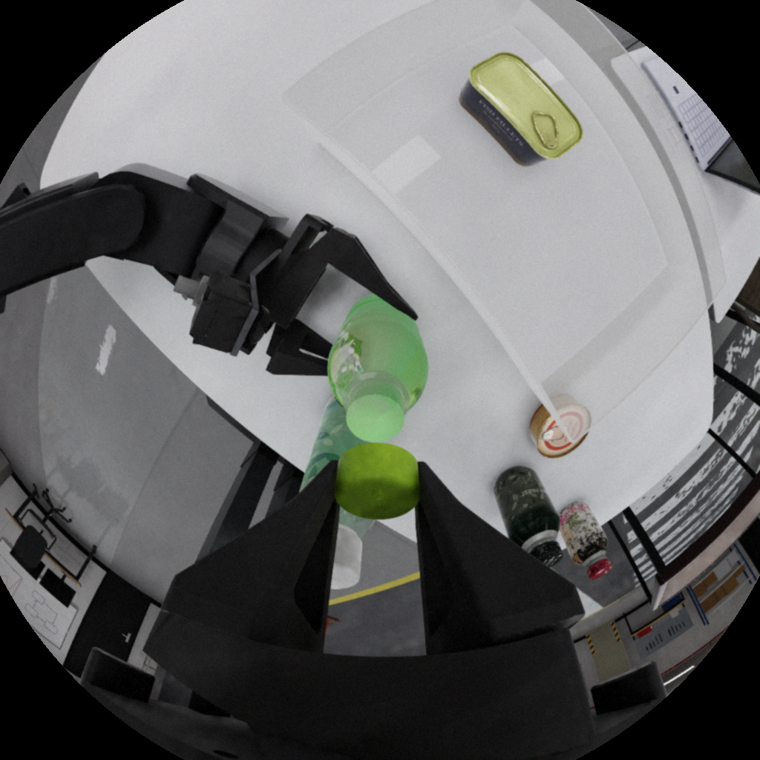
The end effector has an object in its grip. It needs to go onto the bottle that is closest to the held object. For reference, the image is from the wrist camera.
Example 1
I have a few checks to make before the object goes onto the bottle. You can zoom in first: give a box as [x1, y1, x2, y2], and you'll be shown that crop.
[280, 350, 450, 520]
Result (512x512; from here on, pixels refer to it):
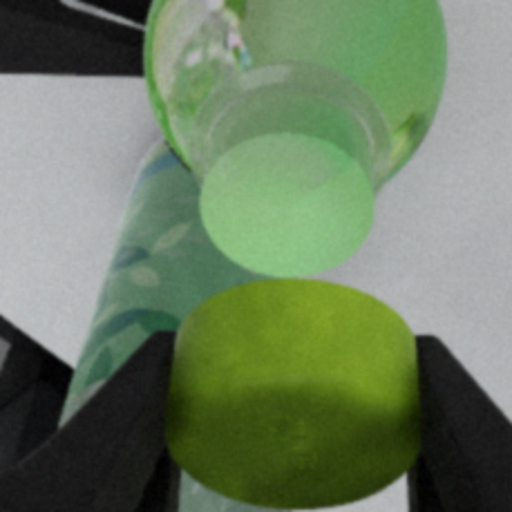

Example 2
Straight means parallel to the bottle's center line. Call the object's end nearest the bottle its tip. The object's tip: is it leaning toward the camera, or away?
toward

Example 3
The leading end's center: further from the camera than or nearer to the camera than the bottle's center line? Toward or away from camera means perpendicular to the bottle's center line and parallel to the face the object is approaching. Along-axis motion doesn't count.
further

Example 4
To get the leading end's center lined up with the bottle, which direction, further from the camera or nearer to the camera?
nearer

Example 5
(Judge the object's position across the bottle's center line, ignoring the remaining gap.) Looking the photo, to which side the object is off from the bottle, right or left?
Right

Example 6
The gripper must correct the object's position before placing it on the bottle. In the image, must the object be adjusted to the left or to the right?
To the left
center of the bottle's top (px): [287, 209]
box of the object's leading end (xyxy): [174, 278, 418, 428]
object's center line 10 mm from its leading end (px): [293, 427]
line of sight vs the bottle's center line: 34°
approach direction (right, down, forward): [0.01, -0.45, 0.90]
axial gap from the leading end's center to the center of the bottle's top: 27.2 mm
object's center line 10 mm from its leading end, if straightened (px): [294, 420]
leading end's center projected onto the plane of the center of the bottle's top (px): [298, 233]
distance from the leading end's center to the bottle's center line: 4.7 mm
